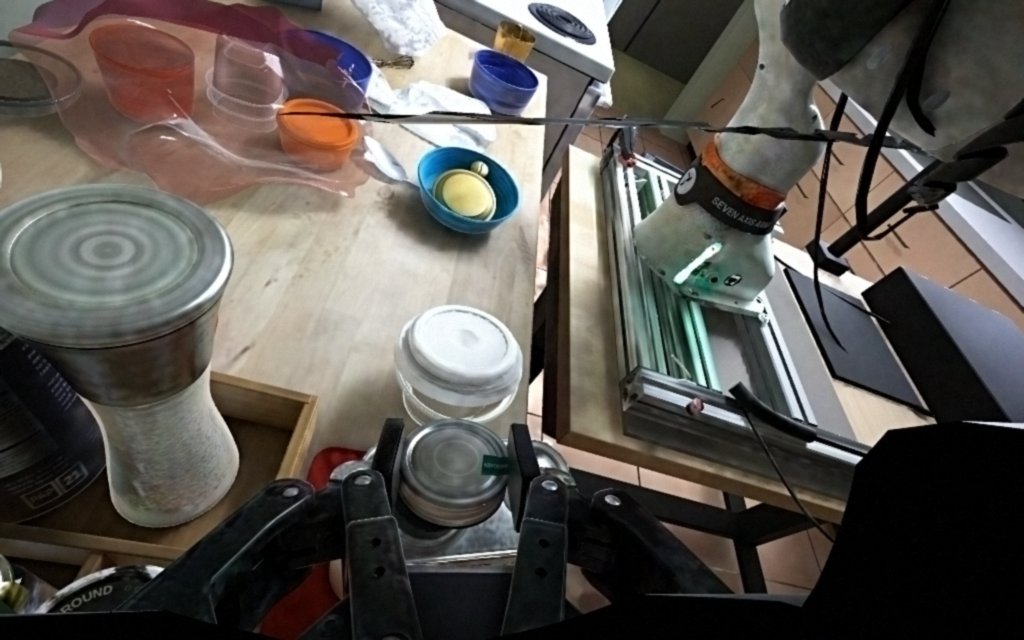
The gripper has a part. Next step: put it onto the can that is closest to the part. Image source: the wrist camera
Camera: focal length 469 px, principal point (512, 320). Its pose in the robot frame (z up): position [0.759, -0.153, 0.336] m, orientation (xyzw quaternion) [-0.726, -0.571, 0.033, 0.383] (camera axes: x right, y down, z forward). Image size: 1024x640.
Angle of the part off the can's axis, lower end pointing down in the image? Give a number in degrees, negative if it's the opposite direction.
19
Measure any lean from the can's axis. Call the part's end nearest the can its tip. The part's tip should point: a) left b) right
a
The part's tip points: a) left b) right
b
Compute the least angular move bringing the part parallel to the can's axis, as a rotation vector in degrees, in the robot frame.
[-3, 21, 0]
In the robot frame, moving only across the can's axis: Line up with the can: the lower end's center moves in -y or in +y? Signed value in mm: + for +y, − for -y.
6
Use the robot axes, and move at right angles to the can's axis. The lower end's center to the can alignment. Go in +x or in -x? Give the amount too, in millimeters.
9 mm -x
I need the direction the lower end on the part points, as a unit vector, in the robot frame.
[0.37, 0.05, -0.93]
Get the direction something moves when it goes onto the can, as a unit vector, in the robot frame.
[0.00, 0.00, -1.00]
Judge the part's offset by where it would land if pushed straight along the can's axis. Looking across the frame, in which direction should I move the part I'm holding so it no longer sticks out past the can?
To the right.
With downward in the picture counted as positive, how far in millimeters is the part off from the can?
+11 mm
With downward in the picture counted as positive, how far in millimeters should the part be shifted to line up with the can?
-11 mm
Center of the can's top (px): (432, 489)
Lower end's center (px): (452, 480)
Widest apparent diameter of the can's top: 83 px
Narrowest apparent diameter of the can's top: 79 px
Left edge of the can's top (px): (391, 483)
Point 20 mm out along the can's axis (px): (444, 473)
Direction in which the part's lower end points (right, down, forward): [-0.19, 0.84, 0.50]
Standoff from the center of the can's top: 41 mm
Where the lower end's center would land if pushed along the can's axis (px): (425, 511)
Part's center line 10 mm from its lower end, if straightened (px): (460, 470)
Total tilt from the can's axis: 22 degrees
